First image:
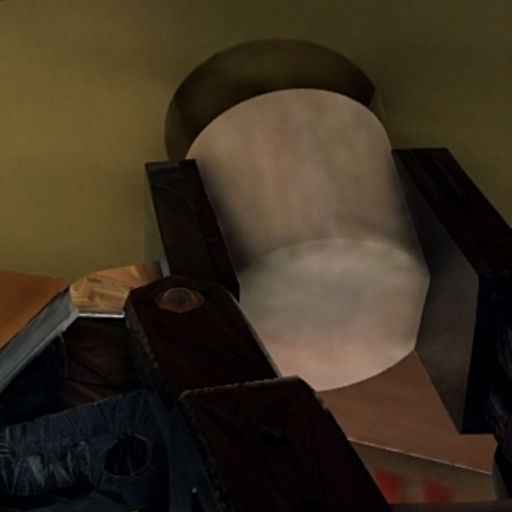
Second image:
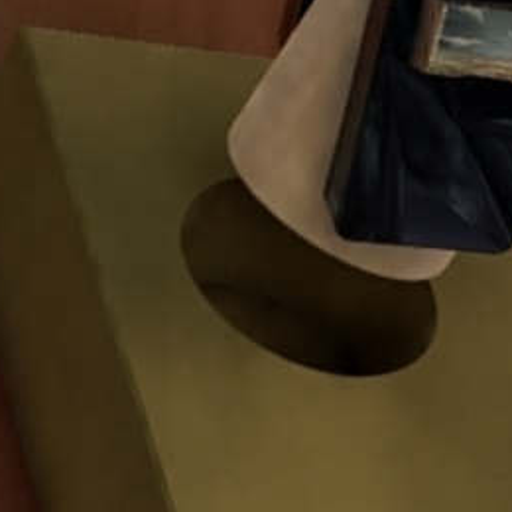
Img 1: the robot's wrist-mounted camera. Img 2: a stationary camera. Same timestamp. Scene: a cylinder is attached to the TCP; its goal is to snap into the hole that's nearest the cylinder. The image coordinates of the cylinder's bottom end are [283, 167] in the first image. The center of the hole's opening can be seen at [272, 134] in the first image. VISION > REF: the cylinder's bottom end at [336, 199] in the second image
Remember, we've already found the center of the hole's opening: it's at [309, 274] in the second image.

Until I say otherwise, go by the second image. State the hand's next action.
Swing the cylinder's rear end 4.7° left and 12.7° towards the camera, pivoting on its leading end. Move the cylinder 1 mm right and 1 mm towards the camera. Then slide it straight in.
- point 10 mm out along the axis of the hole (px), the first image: [272, 170]
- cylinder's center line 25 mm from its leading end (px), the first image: [316, 297]
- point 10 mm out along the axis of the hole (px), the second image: [342, 212]
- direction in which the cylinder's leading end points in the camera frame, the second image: [-0.49, 0.75, 0.45]
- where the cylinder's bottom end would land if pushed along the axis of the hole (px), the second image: [302, 264]
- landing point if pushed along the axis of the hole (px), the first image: [283, 130]
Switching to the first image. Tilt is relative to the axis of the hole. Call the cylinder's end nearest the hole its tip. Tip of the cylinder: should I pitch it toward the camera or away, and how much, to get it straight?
Away, 10.3°
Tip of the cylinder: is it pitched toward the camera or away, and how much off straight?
Toward, 10.3°
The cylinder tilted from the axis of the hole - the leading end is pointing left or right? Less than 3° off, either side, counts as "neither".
left
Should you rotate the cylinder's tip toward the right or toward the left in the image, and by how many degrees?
Toward the right, 8.8°
